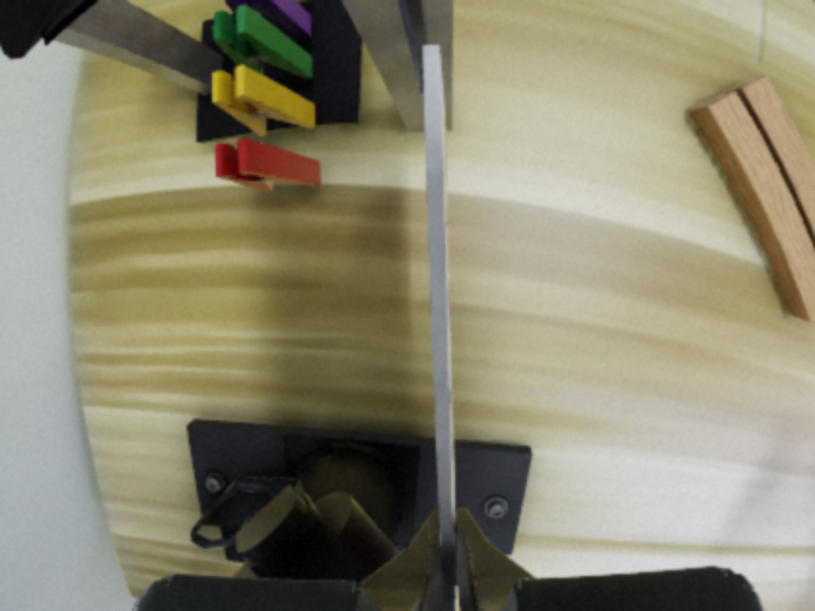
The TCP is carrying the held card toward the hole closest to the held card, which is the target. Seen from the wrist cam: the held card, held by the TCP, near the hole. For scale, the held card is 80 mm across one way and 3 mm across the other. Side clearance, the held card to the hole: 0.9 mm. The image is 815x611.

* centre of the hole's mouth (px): (420, 58)
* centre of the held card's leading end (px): (437, 95)
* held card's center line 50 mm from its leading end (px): (442, 280)
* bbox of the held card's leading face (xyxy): [422, 43, 445, 123]
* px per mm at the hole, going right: 3.6
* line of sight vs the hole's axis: 70.2 deg
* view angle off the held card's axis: 75.4 deg
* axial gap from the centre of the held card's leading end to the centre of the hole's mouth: 16 mm
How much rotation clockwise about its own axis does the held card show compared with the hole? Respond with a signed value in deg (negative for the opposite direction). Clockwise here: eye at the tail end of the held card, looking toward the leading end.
-0.1
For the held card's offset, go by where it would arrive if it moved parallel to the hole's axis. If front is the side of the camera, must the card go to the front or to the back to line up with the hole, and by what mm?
To the back, 14 mm.
